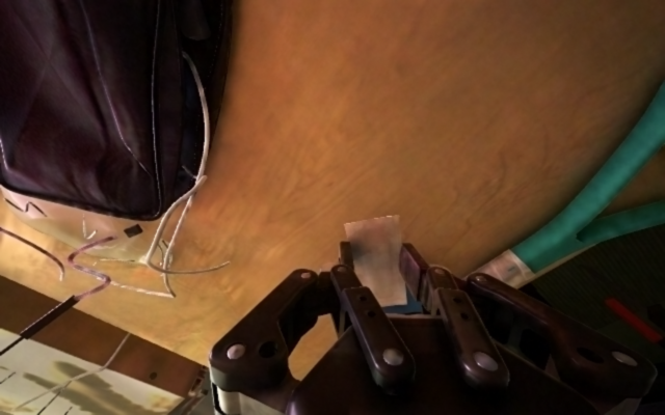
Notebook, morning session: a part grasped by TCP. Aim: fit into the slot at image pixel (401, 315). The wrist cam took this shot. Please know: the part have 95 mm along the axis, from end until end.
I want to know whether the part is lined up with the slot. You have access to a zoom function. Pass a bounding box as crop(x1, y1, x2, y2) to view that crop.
crop(290, 160, 470, 340)
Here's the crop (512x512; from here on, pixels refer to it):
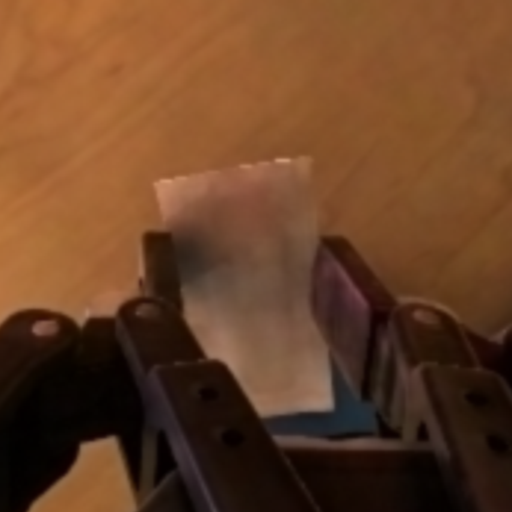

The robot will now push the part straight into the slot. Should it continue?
No. Swing the part's back end 3° to the left and 6° further from the camera, pivoting on its leading end. Shift the part 11.2 mm to the right. Then guide it straight in.

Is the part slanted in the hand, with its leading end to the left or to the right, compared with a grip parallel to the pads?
Right

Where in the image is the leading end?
(273, 415)

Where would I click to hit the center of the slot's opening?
(318, 441)

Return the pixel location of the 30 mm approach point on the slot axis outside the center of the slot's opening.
(302, 373)

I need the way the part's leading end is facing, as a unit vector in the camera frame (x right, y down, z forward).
[0.22, 0.82, 0.53]

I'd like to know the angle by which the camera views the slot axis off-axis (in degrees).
37

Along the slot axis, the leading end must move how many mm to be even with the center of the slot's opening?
14.2 mm

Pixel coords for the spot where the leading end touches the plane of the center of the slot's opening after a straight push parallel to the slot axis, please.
(282, 446)

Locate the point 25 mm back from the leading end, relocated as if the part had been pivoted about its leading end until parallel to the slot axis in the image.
(258, 357)

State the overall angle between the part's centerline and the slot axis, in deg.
7
